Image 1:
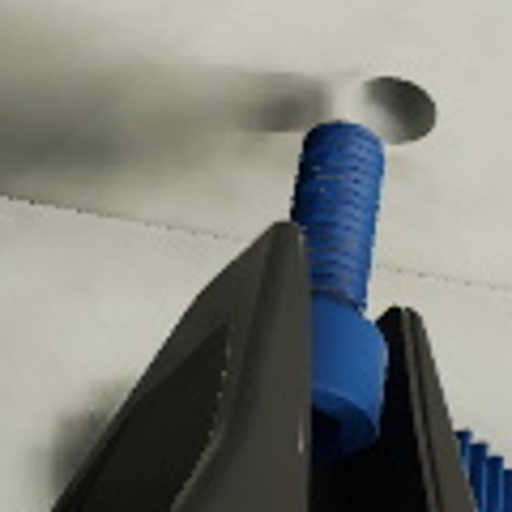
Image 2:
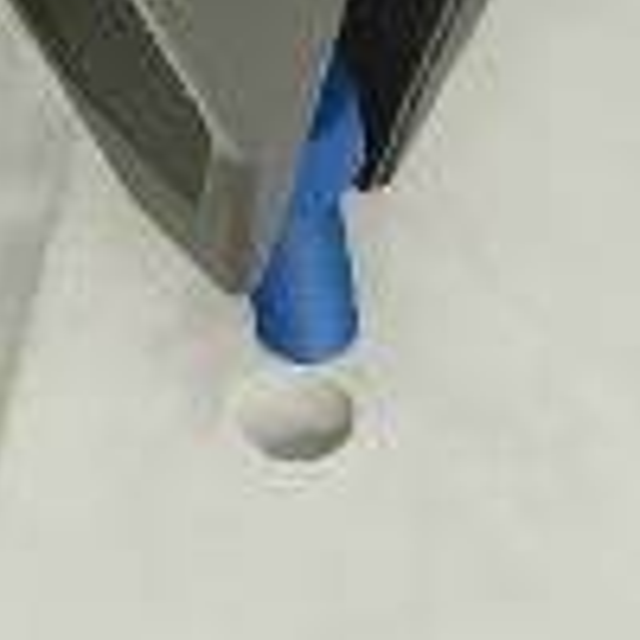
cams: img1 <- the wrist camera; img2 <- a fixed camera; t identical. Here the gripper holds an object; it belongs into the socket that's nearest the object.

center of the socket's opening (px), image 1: (391, 112)
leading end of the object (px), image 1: (344, 148)
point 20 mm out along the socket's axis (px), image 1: (367, 270)
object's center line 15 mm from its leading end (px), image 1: (322, 283)
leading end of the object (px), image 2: (307, 326)
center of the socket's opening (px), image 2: (296, 414)
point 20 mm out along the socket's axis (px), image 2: (297, 256)
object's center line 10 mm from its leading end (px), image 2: (294, 247)
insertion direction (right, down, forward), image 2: [0.08, 0.59, 0.80]
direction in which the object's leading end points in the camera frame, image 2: [0.19, 0.59, 0.79]
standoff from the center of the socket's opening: 6.2 mm
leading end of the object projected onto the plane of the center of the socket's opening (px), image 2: (307, 374)
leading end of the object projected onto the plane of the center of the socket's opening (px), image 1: (352, 103)

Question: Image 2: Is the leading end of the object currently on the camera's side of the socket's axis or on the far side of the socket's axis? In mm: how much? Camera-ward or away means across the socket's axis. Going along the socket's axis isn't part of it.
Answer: 3.9 mm to the far side

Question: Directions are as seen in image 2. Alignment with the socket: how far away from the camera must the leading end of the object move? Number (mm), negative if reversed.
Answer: -3.9

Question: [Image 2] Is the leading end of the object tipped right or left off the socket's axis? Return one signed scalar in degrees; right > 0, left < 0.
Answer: 6

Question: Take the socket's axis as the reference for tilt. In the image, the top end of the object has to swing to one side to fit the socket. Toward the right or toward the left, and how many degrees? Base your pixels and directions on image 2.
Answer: Toward the right, 6°

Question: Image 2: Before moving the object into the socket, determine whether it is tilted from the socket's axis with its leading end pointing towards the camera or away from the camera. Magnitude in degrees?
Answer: 0°

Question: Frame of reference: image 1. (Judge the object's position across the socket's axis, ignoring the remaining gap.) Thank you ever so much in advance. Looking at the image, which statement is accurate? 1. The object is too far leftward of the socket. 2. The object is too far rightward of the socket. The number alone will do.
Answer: 1
